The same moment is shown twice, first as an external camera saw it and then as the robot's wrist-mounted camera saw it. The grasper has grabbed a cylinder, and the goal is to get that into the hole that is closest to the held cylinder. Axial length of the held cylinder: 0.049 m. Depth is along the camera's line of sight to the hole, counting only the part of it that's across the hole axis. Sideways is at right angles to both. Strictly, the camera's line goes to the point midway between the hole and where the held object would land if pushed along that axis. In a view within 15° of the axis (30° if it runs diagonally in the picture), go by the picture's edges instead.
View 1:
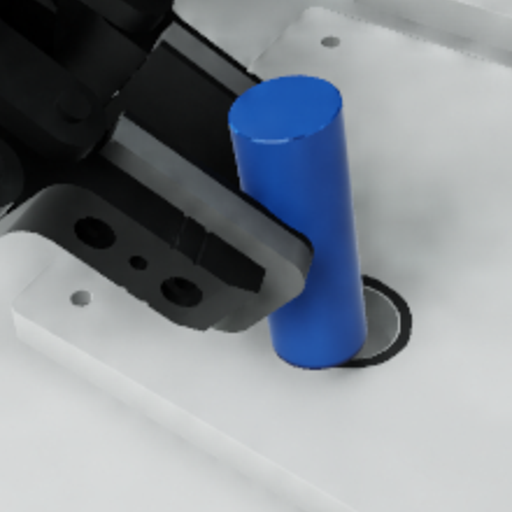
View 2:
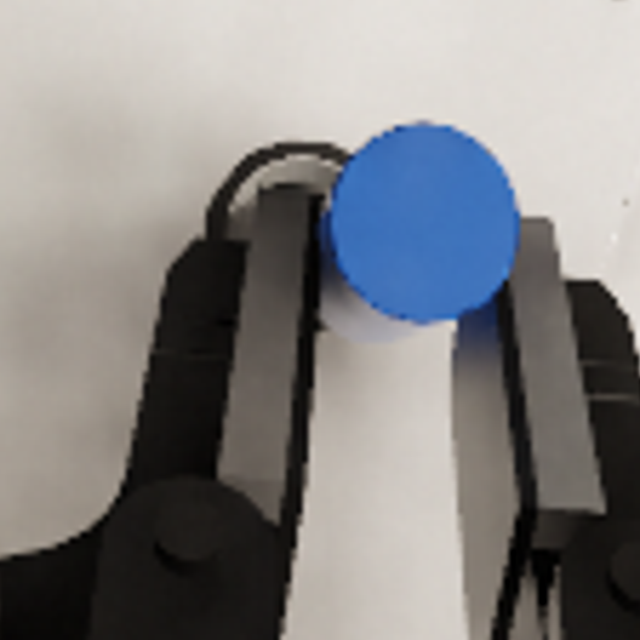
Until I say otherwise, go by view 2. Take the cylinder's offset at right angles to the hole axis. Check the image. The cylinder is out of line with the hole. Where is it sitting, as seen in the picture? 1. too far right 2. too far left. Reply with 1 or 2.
1
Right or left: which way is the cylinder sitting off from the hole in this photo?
right
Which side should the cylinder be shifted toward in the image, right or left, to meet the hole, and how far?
Left, 8.6 mm
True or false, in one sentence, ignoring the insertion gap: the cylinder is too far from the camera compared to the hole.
False, it is not too far from the camera.
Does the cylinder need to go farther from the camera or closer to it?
Farther from the camera, by 0.7 mm.
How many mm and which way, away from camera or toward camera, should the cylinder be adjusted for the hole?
0.7 mm away from the camera.
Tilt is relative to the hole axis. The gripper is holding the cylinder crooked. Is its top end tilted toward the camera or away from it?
toward
